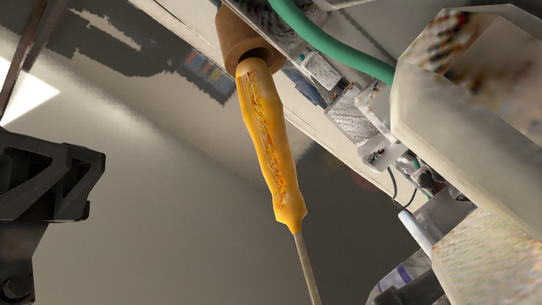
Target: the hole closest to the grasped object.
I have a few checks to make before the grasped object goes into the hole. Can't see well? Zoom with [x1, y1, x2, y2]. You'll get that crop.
[190, 20, 350, 180]
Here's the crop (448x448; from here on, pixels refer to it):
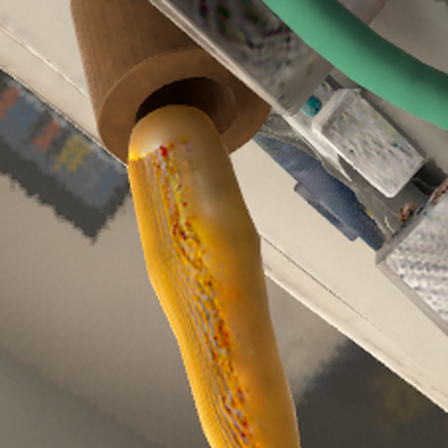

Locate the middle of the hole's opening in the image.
(187, 115)

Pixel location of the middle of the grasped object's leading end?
(169, 126)

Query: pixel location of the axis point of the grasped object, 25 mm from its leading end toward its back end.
(194, 220)

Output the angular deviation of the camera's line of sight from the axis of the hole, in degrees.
52

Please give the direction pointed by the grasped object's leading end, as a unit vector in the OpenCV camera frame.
[-0.23, -0.87, 0.43]

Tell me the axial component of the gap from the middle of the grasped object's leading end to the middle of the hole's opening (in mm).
1.6

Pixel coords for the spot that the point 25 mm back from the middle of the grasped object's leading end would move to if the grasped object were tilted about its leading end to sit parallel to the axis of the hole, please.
(196, 225)

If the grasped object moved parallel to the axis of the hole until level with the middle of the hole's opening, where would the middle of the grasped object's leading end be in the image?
(167, 120)

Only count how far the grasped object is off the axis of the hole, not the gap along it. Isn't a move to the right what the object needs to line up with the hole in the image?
Yes

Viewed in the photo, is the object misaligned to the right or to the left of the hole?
Left

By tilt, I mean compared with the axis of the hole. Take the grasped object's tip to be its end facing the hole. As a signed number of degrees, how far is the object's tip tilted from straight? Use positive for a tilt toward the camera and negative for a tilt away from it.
-4°
